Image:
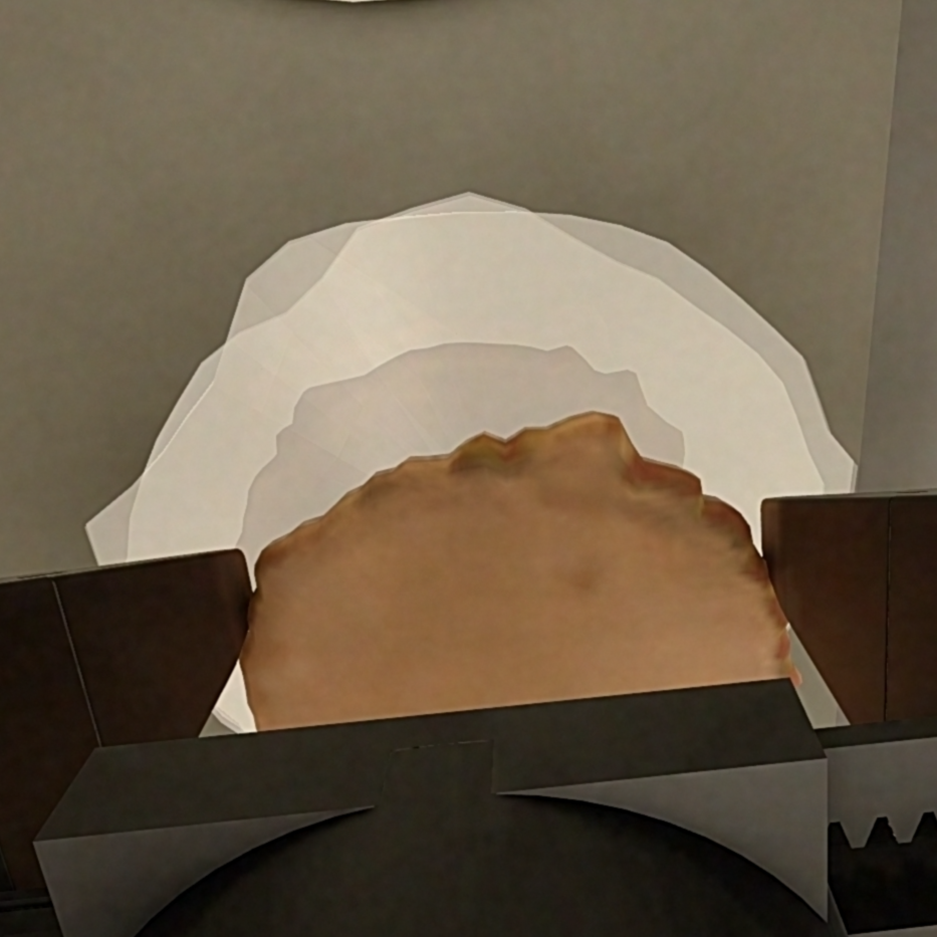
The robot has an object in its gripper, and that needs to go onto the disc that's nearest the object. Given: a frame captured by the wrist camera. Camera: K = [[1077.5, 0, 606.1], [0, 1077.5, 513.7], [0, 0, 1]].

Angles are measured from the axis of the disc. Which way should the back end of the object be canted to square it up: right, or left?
It should be canted right.

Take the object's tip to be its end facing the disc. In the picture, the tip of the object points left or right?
right

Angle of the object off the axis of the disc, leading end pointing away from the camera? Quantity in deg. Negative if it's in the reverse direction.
1

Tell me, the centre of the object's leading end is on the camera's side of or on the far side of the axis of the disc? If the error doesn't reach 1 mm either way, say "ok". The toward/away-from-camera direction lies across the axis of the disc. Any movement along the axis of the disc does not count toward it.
far side
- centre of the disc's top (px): [497, 559]
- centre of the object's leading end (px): [516, 659]
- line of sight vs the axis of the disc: 36 degrees
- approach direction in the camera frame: [-0.19, -0.55, 0.81]
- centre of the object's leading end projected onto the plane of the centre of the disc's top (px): [501, 582]
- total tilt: 6 degrees
